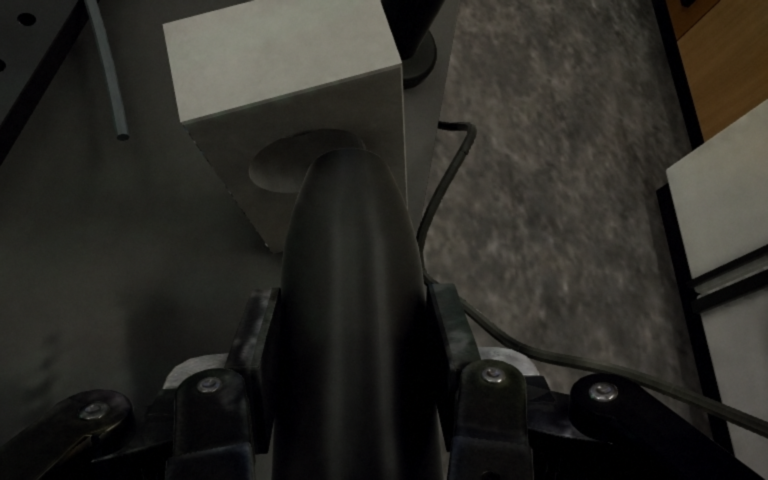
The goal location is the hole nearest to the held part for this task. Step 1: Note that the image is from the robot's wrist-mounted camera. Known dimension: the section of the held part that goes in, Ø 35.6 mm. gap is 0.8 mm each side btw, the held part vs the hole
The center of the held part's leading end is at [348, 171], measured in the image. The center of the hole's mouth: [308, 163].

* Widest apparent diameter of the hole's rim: 119 px
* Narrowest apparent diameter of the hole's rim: 59 px
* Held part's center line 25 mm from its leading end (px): [351, 240]
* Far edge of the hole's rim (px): [317, 188]
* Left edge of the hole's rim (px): [250, 178]
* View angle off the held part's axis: 51.5°
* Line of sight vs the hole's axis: 60.6°
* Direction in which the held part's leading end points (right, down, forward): [-0.06, -0.85, 0.53]
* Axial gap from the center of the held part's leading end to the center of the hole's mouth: 7.4 mm
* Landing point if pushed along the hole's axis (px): [342, 151]
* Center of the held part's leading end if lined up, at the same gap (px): [313, 183]
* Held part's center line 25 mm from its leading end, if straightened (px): [370, 244]
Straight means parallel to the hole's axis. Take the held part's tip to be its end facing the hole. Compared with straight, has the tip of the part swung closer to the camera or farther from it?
farther
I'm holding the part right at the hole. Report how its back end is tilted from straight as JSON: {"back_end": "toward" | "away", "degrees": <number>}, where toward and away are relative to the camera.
{"back_end": "toward", "degrees": 11.3}
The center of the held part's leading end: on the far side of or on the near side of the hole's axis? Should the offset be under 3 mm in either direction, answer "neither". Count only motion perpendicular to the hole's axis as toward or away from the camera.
neither
